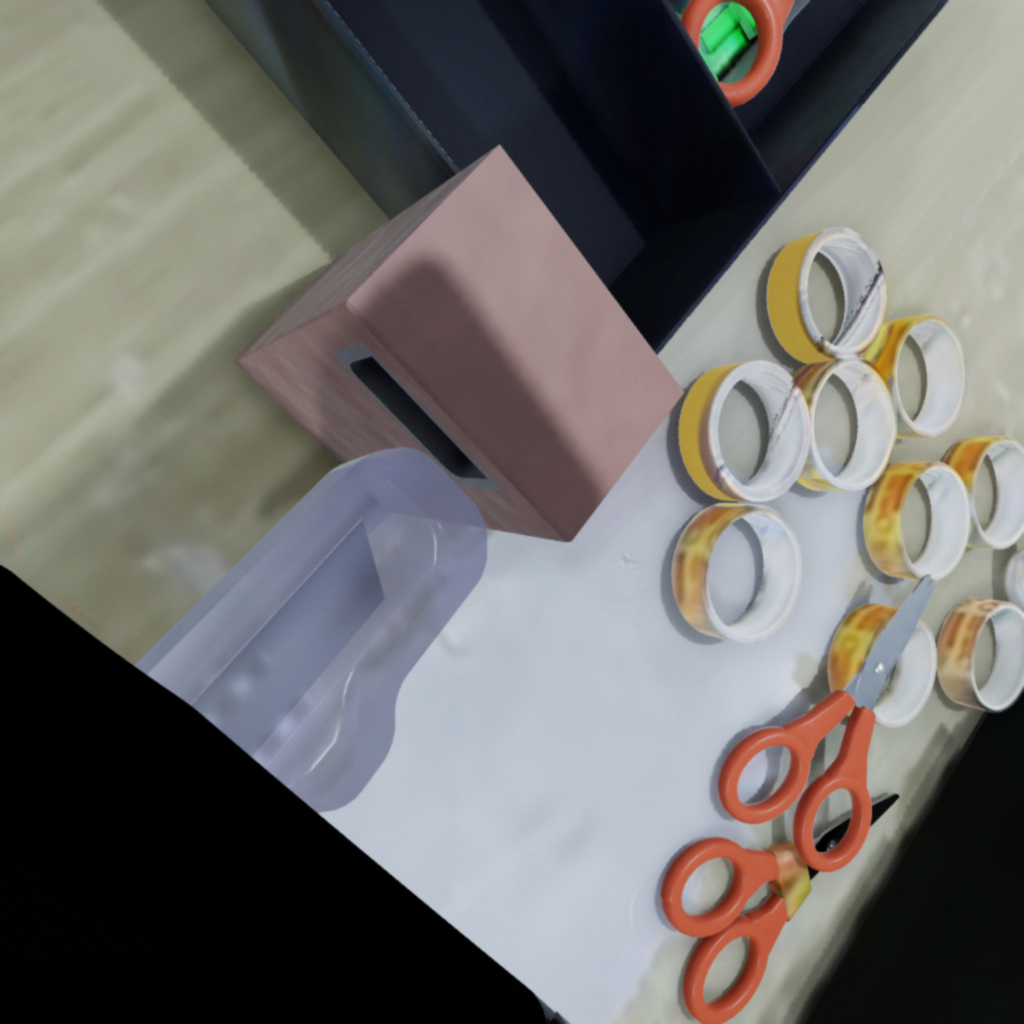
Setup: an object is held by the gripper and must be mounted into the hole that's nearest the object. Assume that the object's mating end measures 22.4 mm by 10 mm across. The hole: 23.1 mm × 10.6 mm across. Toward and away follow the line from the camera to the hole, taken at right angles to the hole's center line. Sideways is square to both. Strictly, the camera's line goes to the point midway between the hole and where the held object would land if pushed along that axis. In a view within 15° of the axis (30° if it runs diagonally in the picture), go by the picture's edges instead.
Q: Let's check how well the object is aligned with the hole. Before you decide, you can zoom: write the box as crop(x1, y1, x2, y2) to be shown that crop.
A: crop(140, 270, 710, 840)
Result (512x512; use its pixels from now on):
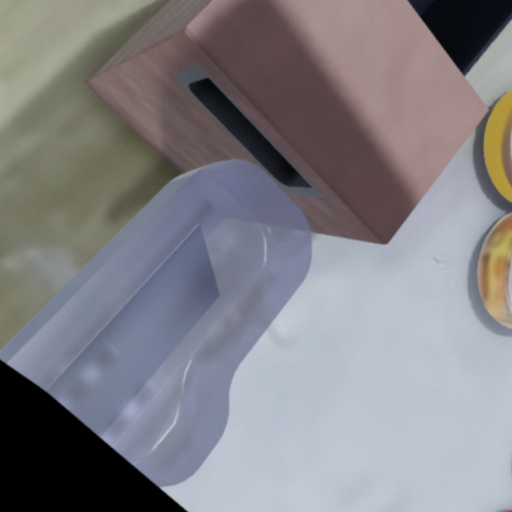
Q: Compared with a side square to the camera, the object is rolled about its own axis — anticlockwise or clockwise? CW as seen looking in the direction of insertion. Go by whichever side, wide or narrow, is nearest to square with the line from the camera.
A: Clockwise
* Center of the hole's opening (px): [248, 136]
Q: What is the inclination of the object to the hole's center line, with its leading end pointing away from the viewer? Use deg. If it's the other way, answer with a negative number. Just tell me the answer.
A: 13
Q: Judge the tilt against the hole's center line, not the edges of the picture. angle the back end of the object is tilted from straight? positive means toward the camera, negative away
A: +13°
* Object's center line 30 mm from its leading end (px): [130, 355]
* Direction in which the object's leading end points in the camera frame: [0.53, -0.68, 0.50]
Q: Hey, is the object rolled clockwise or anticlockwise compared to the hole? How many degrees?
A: Anticlockwise, 1°
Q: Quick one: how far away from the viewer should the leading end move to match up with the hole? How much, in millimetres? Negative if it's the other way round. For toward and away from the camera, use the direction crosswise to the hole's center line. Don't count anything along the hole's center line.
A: 4.6
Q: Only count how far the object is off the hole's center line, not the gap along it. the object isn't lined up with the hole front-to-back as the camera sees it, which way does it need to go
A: back, away from the camera
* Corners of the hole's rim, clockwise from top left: [184, 84], [208, 77], [312, 187], [282, 186]
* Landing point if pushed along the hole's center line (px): [295, 164]
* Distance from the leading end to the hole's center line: 9.4 mm
